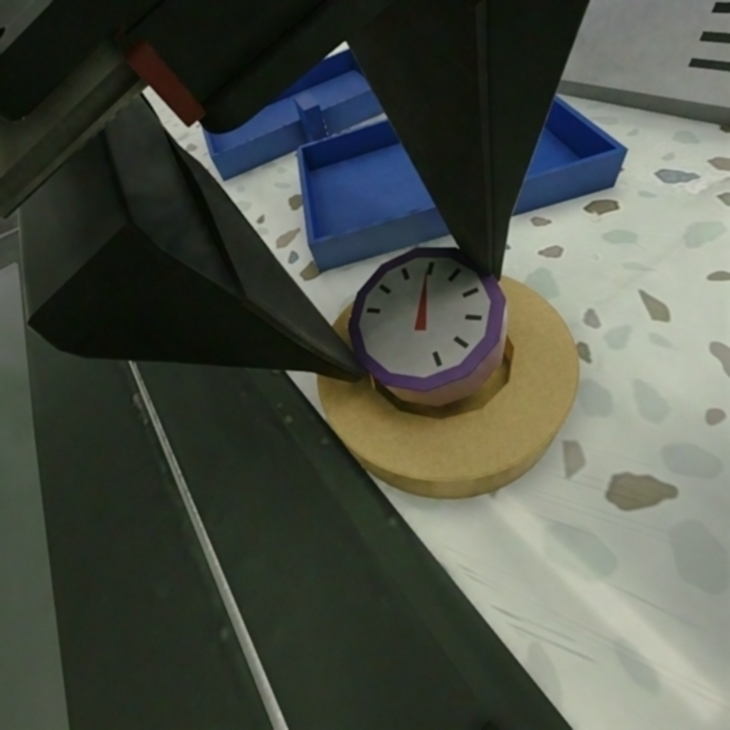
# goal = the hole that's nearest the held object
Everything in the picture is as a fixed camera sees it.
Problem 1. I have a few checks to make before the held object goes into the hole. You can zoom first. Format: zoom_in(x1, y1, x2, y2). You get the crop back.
zoom_in(270, 190, 550, 470)
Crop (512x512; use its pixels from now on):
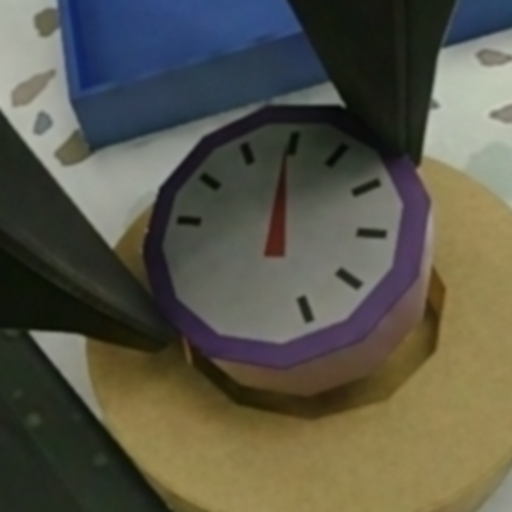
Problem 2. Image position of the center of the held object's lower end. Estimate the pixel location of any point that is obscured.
[298, 272]
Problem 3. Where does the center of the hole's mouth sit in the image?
[304, 297]
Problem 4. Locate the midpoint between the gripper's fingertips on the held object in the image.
[246, 197]
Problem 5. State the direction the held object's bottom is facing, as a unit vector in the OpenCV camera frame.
[0.36, 0.31, 0.88]
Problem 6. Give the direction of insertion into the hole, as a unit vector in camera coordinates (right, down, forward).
[0.21, 0.54, 0.81]
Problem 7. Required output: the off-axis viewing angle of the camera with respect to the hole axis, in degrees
35 degrees
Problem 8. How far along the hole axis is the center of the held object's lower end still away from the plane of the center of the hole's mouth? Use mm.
8.4 mm
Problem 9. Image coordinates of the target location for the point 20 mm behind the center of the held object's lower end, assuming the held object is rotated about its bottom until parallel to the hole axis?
[292, 199]
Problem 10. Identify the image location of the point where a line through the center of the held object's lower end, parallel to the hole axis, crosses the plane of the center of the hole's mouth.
[300, 298]
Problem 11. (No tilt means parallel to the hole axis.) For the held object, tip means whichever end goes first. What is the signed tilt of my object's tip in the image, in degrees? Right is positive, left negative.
9°
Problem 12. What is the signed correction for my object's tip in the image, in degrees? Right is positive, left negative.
-9°
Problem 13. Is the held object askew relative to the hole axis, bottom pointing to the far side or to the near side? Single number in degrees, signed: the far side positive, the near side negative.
14
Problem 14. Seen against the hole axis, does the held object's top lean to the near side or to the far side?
near side
